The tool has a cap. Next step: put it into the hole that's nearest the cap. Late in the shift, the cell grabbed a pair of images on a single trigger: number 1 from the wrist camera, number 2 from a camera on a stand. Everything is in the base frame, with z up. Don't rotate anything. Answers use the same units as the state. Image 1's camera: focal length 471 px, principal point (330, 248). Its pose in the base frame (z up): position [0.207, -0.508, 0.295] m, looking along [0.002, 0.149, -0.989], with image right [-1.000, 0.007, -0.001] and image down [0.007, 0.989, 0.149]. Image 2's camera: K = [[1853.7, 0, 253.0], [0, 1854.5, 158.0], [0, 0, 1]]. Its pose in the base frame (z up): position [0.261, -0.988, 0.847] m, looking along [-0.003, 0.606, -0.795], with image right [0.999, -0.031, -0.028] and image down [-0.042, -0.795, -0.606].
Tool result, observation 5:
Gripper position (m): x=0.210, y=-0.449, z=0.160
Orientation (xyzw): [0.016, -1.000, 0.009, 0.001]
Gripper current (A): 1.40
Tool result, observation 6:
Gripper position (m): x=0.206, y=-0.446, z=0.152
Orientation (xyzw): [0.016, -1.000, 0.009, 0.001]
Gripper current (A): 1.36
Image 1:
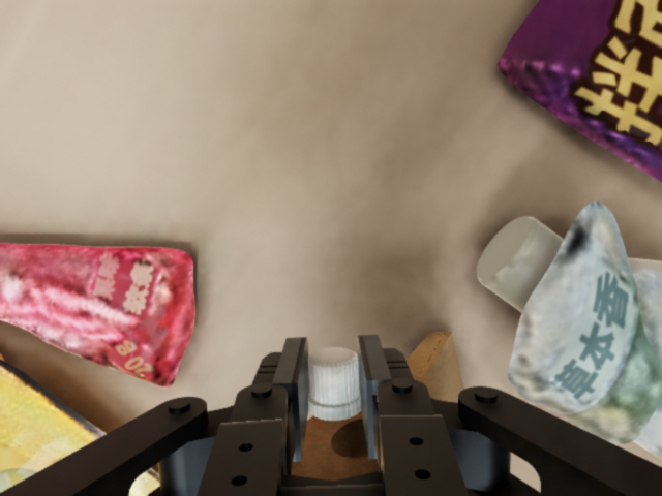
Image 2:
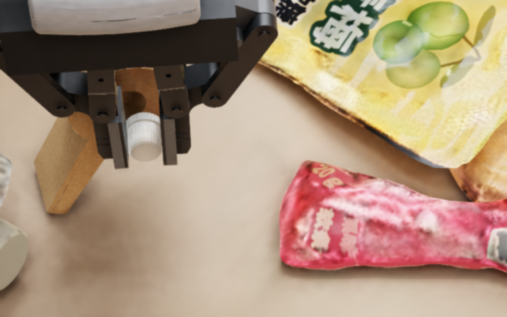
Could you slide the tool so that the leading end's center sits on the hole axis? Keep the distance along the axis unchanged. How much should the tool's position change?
x=-0.007, y=-0.002, z=0.005

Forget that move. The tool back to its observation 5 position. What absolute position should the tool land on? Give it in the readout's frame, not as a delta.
x=0.210, y=-0.449, z=0.160

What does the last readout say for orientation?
[0.016, -1.000, 0.009, 0.001]

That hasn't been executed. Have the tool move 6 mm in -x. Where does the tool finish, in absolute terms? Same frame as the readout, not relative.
x=0.200, y=-0.446, z=0.152
